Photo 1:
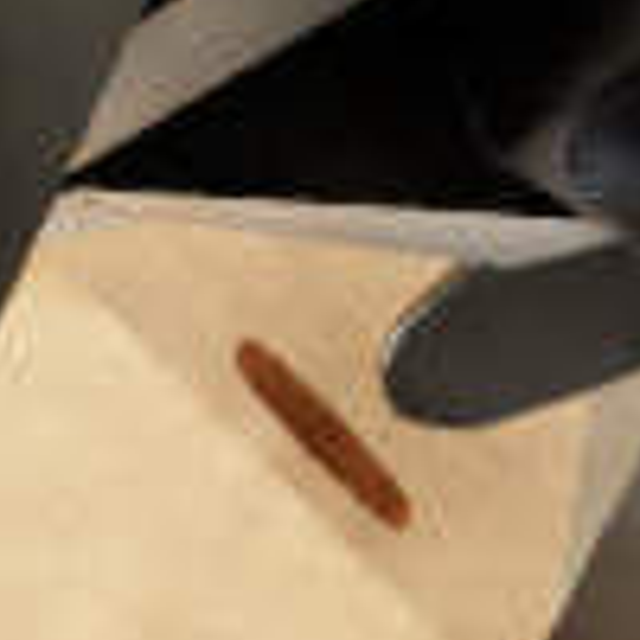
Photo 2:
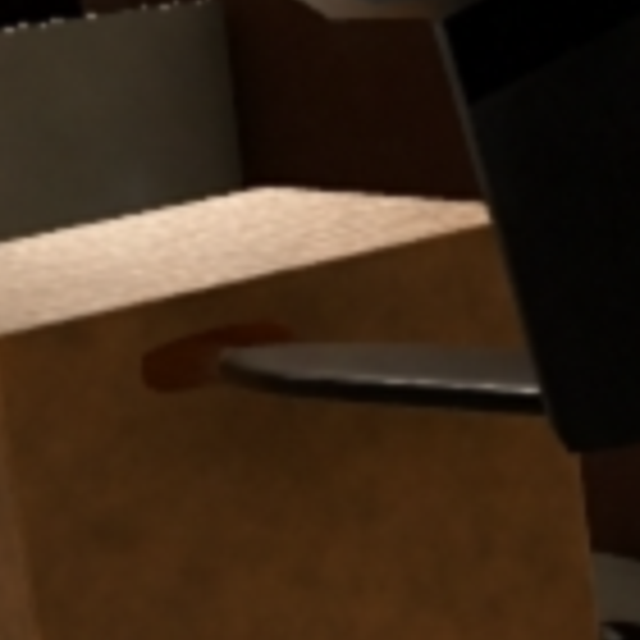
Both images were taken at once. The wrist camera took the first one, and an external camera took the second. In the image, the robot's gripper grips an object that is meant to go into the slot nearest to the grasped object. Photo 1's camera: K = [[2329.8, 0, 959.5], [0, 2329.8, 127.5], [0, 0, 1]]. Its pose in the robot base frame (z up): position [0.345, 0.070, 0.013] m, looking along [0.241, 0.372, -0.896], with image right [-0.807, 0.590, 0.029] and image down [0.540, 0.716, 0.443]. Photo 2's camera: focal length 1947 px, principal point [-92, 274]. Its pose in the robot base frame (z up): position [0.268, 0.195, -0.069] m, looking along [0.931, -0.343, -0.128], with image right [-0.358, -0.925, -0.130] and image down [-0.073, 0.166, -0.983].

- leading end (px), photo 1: [396, 399]
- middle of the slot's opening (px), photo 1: [325, 436]
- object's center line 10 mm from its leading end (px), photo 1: [527, 322]
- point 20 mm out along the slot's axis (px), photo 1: [596, 265]
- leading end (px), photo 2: [242, 364]
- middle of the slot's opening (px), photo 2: [219, 356]
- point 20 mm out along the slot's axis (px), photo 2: [339, 387]
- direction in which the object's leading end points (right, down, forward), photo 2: [-0.32, 0.02, 0.95]
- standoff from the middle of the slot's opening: 5.0 mm
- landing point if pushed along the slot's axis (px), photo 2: [214, 357]
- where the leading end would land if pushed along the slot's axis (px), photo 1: [330, 441]

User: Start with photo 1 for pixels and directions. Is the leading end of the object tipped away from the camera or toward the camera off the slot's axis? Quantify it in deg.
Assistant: away, 5.4°

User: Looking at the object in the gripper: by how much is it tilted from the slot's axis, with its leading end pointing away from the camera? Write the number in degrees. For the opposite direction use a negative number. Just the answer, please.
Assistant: +5.4

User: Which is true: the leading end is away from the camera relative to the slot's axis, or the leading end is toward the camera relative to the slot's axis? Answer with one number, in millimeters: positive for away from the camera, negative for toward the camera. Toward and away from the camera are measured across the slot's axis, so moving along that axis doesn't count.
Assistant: +0.1

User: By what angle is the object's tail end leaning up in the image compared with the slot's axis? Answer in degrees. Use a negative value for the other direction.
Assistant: -1.1
